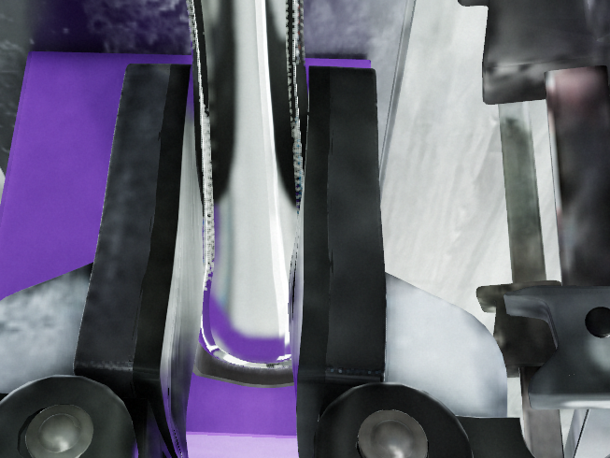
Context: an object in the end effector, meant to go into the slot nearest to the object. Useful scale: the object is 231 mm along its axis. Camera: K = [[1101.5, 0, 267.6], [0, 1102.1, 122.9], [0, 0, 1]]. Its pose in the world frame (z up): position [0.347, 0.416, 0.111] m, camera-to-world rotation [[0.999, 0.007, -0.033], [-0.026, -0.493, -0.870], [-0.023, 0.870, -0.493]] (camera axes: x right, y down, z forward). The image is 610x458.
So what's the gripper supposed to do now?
It's lined up and straight, so slide it straight in.

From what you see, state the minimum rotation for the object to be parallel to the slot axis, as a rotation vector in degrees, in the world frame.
[2, 0, 1]

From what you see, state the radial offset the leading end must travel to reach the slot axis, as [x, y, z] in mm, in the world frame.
[-0.1, 0.0, -0.1]

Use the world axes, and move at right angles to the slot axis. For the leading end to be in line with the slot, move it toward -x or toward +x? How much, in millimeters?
-x, 0.1 mm

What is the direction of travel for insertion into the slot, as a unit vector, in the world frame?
[0.00, -1.00, 0.00]
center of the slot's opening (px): (264, 350)
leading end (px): (264, 346)
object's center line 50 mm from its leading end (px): (257, 200)
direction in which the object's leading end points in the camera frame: [0.01, 0.52, 0.86]
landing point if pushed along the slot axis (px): (264, 350)
